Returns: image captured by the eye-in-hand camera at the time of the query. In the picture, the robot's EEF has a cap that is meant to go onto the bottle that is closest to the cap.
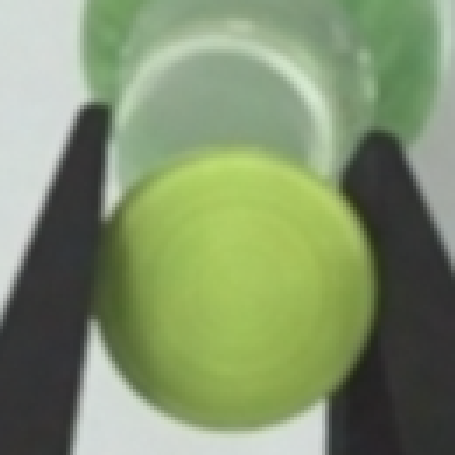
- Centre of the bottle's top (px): (210, 173)
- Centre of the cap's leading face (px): (226, 281)
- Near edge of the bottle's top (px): (239, 83)
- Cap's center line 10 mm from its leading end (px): (237, 289)
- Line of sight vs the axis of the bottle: 28 degrees

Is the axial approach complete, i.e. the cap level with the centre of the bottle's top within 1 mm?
No
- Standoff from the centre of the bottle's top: 19.1 mm

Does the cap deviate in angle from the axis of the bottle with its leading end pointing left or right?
Left

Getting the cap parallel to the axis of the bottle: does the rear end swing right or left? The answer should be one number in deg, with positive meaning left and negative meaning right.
6

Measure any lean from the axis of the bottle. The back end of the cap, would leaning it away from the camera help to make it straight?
Yes

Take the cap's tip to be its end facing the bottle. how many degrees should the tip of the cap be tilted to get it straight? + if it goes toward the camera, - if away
+31°

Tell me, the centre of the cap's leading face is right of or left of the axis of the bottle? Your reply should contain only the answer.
Right

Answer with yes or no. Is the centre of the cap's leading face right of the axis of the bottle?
Yes

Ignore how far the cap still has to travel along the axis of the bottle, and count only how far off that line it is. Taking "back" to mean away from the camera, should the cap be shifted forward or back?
forward
